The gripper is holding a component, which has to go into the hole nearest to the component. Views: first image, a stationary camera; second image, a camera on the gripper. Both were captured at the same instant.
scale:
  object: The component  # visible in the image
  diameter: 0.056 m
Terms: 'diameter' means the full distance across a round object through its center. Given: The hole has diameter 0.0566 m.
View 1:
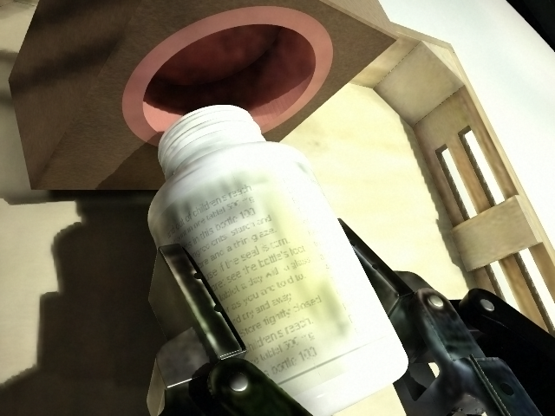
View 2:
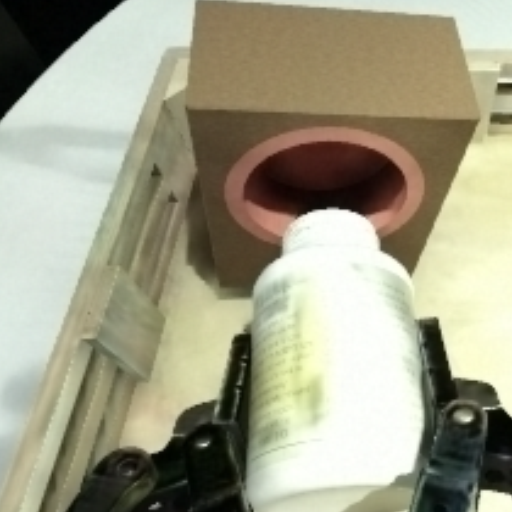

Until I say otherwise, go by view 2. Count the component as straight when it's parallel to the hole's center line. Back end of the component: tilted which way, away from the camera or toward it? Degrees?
Toward the camera, 5°
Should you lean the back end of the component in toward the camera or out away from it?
away
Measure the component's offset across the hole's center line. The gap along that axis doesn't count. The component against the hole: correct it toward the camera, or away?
toward the camera
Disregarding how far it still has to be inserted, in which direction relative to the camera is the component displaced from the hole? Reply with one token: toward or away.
away
